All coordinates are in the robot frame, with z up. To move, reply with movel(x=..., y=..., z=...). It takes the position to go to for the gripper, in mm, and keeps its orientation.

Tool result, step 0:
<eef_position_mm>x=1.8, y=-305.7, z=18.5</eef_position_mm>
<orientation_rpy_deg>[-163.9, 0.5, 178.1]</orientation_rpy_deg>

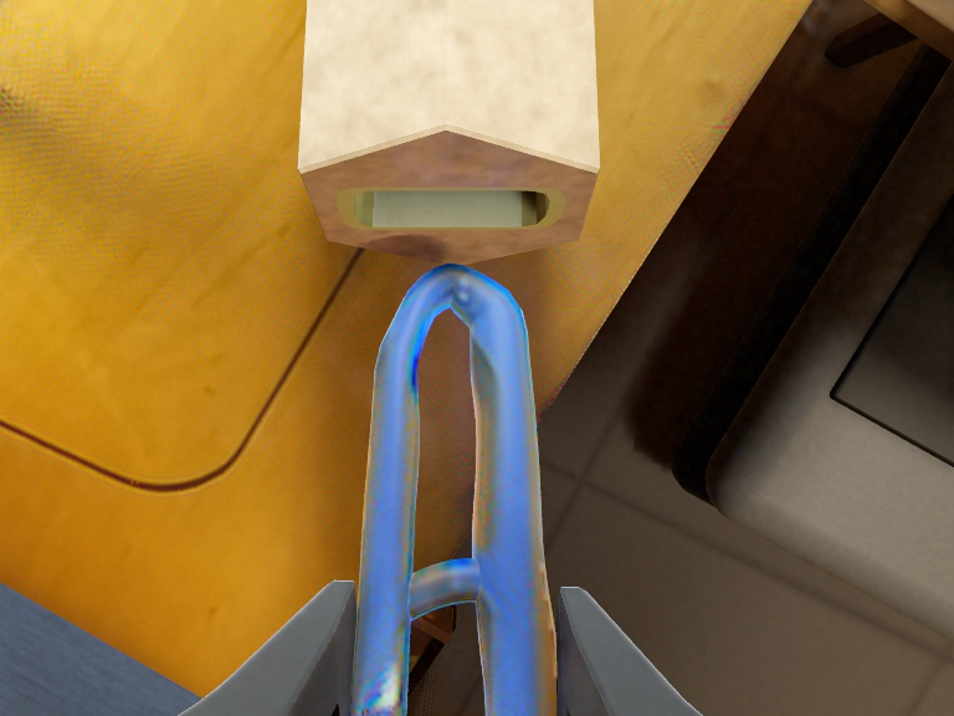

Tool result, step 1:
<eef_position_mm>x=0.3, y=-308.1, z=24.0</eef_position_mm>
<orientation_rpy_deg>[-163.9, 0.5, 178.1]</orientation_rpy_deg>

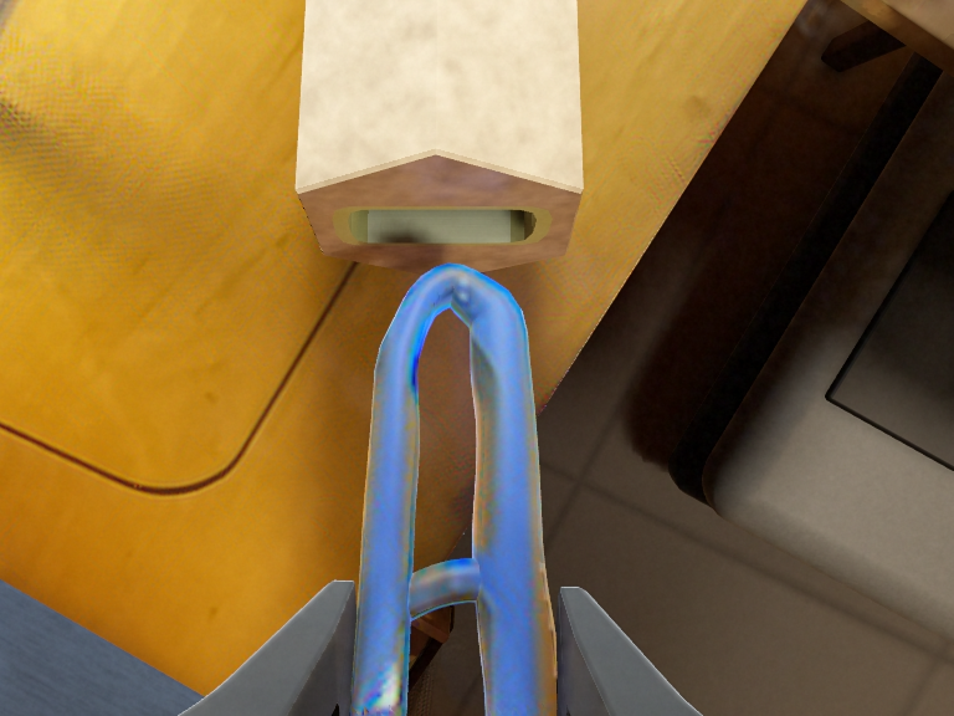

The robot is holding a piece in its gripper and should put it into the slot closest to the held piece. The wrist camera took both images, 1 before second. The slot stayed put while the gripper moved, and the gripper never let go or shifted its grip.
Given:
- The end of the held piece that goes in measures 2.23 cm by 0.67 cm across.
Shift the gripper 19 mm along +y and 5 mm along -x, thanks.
movel(x=-4.7, y=-289.1, z=24.0)
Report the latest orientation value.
[-163.9, 0.5, 178.1]
